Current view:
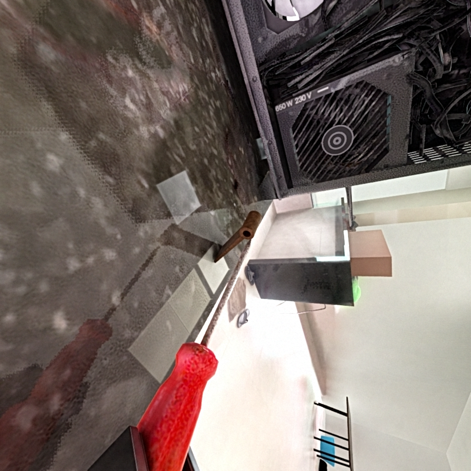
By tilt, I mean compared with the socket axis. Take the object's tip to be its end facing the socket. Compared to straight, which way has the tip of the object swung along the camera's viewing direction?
Toward the camera

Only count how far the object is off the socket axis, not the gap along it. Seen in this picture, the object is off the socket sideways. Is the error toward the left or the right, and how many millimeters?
Toward the right, 5.2 mm
